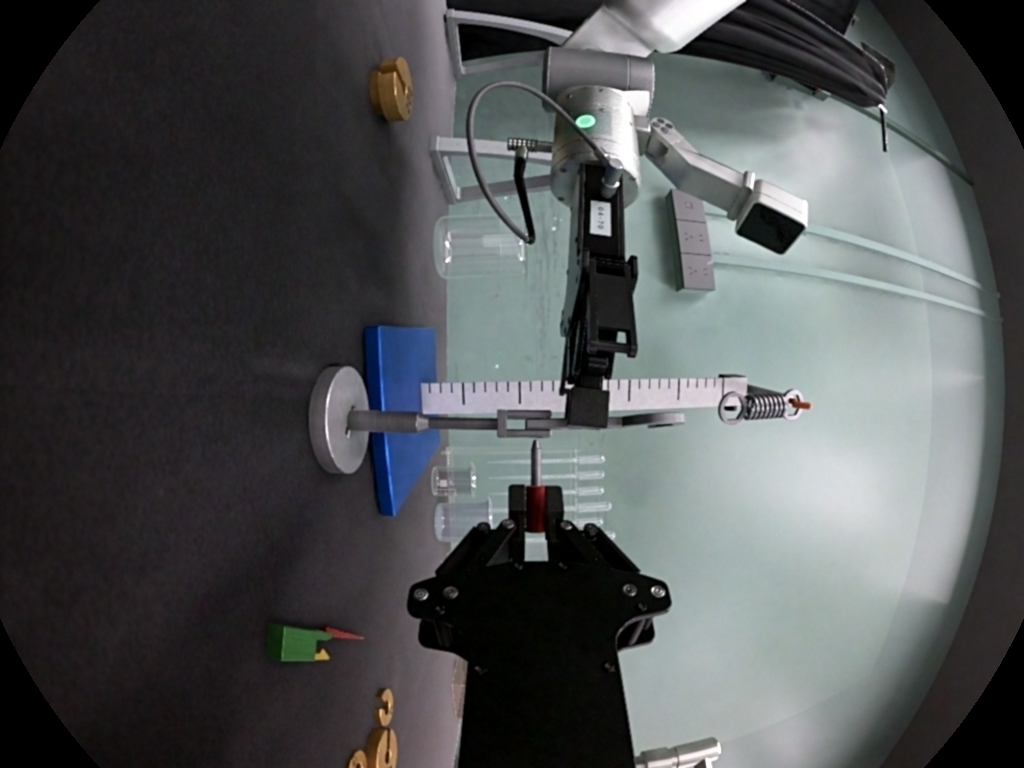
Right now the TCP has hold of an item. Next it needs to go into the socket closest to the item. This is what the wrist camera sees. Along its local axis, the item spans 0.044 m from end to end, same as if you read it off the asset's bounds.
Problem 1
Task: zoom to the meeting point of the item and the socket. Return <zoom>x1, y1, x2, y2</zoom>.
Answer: <zoom>490, 420, 590, 520</zoom>
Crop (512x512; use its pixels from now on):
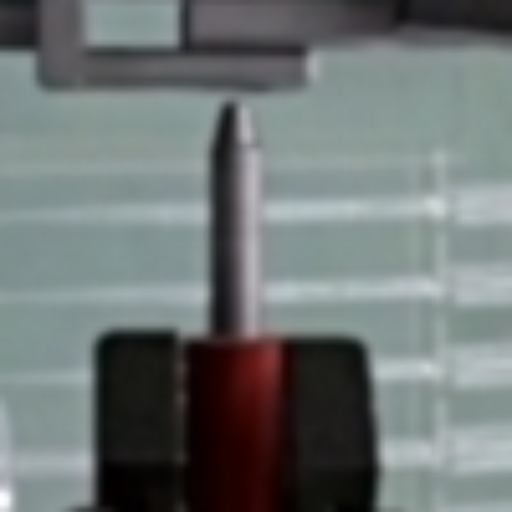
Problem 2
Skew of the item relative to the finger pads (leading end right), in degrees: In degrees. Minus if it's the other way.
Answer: 0
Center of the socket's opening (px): (238, 89)
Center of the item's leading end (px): (236, 102)
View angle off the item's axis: 87°
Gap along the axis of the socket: 0.15 cm
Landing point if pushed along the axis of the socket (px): (236, 85)
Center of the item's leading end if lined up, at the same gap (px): (238, 105)
